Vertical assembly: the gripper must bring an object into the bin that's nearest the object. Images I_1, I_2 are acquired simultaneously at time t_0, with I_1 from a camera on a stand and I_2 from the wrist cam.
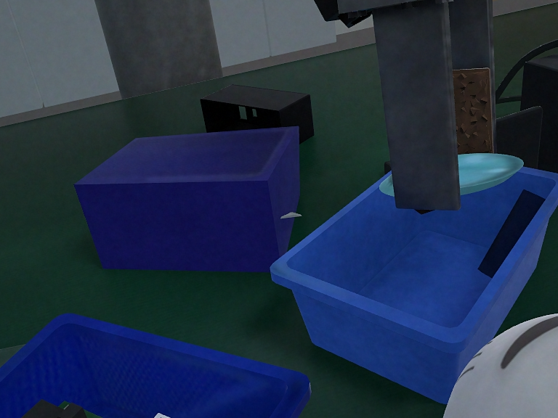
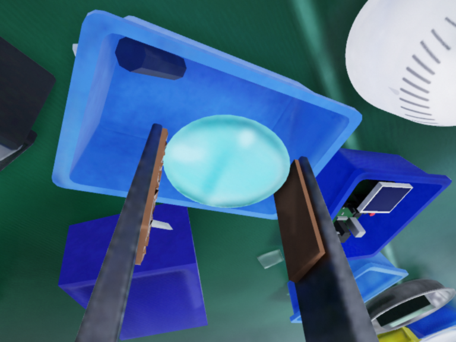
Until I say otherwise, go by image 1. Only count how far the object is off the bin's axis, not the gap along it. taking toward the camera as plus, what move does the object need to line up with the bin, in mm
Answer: +1.3 mm
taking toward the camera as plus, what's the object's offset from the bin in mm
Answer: -1.3 mm
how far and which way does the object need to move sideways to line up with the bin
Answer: 5.0 mm left
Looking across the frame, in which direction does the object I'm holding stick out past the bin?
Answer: To the right.
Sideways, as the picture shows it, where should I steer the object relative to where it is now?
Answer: Further left
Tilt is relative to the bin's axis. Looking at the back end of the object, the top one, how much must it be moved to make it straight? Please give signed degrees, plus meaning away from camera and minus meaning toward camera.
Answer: -11°
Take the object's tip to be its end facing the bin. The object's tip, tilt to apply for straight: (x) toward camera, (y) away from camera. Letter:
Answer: y
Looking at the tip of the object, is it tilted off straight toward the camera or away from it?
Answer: Toward
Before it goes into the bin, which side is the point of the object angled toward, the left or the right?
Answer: It's angled toward the right.
